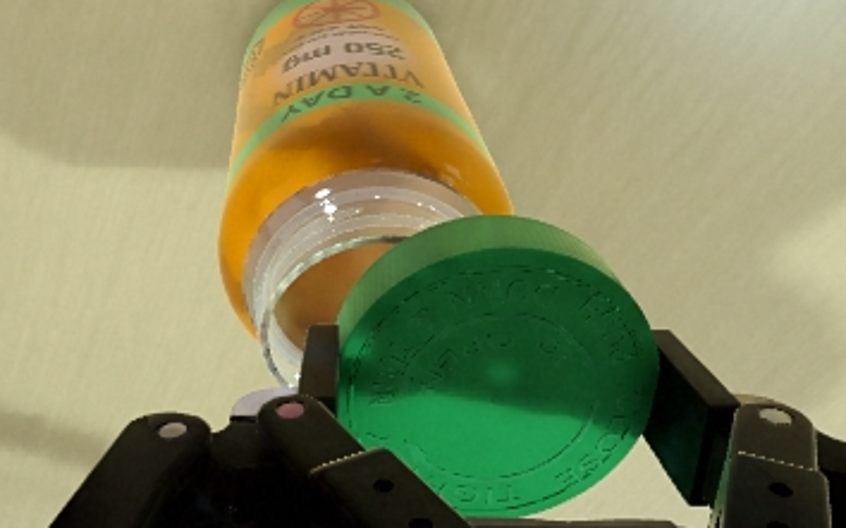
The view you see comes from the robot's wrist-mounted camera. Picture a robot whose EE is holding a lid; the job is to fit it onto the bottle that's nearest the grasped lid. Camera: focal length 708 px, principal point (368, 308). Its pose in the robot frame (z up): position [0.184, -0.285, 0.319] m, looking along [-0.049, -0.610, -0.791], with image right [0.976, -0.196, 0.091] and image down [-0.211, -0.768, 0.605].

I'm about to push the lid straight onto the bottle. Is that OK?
No. Tilt the lid's tail end 11 degrees to the far side, pivoting on its leading end. Shift the lid 0.023 m left and 0.002 m to the far side. Then guide it straight on.
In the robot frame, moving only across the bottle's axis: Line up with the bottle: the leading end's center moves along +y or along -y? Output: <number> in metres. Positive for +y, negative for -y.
-0.003
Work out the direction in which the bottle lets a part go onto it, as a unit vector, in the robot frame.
[0.00, 0.00, -1.00]
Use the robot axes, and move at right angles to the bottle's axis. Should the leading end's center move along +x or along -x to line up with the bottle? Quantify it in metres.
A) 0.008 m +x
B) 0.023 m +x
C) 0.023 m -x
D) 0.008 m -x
C
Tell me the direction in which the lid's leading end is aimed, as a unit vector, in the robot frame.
[0.03, -0.18, -0.98]
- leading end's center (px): (480, 356)
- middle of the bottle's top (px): (381, 338)
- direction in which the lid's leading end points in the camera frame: [-0.03, -0.46, 0.89]
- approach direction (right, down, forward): [-0.09, -0.60, 0.79]
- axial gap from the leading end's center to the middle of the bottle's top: 0.017 m
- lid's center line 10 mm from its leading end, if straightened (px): (490, 385)
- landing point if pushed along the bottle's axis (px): (466, 312)
